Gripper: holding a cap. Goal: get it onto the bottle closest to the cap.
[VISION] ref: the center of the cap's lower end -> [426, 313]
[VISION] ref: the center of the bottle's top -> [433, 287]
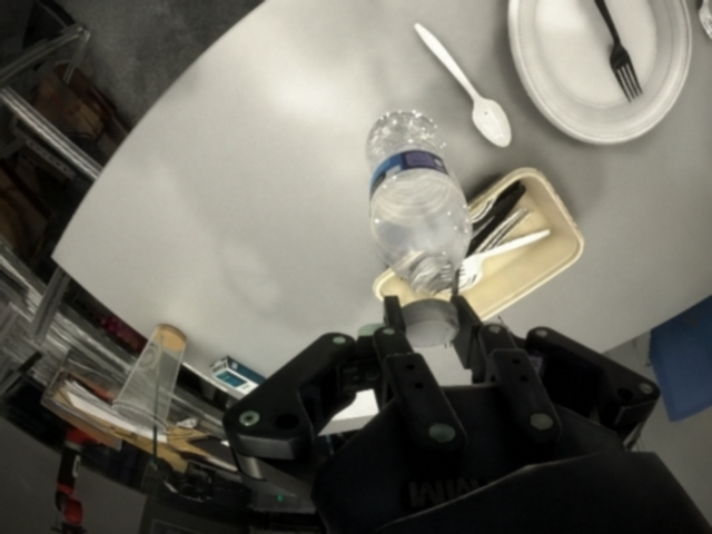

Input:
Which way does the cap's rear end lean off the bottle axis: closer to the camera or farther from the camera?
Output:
Farther
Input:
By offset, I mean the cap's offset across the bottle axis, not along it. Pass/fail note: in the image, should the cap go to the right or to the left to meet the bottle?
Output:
To the right
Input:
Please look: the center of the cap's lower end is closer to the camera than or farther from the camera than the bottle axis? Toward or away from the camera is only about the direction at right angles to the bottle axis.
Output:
Farther
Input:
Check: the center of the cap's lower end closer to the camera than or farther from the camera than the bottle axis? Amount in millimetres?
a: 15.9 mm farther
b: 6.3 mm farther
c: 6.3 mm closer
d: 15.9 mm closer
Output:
b
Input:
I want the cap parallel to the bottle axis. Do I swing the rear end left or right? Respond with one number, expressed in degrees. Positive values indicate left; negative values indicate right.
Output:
-1.7
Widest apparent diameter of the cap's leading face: 61 px
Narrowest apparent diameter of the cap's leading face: 29 px
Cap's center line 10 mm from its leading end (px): [428, 332]
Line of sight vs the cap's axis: 61.9°
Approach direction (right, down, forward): [0.03, -0.67, 0.74]
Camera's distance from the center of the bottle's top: 16.7 cm
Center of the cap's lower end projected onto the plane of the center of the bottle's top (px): [424, 297]
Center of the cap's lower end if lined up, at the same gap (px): [436, 303]
